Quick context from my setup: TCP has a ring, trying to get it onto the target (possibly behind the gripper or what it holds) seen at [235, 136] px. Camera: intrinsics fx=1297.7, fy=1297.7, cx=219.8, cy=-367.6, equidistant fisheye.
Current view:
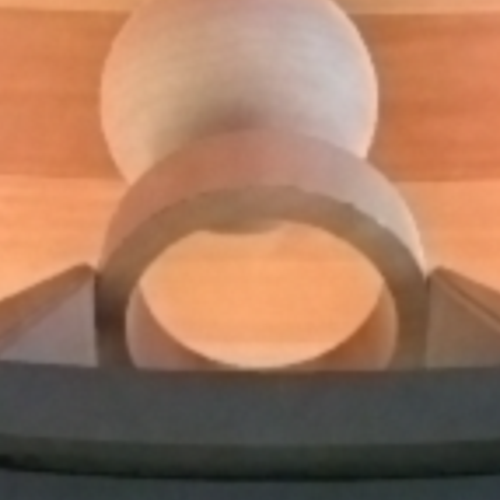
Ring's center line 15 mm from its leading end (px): (261, 331)
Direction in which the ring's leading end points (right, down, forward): [0.03, -0.05, 1.00]
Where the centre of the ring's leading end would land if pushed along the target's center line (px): (261, 247)
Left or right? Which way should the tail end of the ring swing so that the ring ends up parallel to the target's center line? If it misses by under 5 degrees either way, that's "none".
none
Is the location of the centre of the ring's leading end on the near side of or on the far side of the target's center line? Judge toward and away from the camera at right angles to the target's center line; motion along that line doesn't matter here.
Far side
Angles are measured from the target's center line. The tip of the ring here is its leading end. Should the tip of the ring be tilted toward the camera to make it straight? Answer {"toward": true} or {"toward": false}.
{"toward": false}
